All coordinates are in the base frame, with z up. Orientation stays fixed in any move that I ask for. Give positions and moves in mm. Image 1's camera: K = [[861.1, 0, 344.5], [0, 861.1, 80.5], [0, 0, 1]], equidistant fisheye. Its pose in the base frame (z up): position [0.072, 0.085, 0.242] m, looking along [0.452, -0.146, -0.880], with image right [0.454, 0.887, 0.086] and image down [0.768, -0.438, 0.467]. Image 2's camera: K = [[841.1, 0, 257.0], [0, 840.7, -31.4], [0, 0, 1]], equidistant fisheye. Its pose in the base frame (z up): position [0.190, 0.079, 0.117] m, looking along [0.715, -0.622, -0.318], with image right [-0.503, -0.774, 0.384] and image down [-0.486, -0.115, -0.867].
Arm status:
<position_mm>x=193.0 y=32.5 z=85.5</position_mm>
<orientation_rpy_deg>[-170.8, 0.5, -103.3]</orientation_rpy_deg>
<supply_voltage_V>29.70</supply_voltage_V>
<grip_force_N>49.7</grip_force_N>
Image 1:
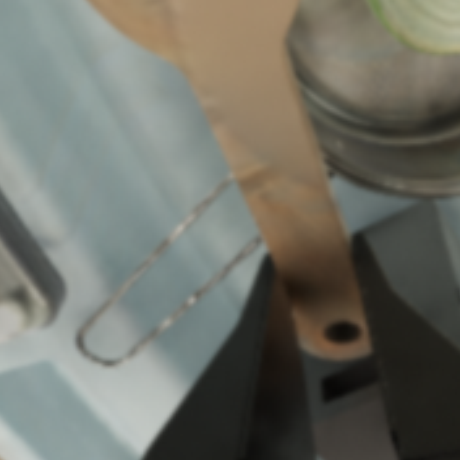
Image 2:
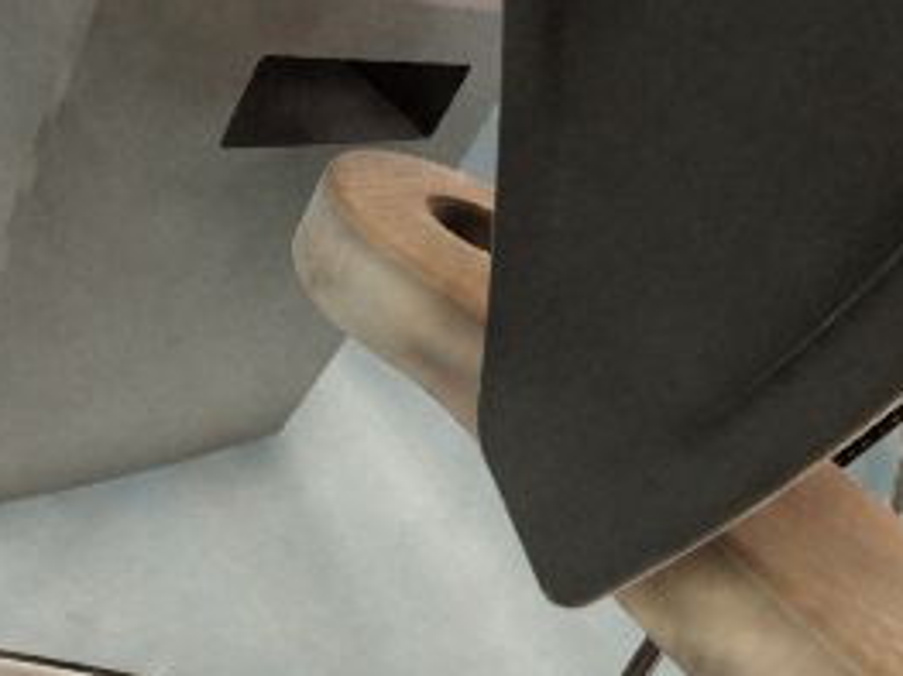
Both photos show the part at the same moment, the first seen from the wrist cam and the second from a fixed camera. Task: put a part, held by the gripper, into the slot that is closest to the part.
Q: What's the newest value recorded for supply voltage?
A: 29.70 V
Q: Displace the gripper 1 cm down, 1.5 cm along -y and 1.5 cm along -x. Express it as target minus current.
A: x=-15.0 y=-15.0 z=-10.0
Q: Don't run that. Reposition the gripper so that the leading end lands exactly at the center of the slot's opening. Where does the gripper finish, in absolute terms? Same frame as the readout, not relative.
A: x=198.8 y=33.3 z=90.4
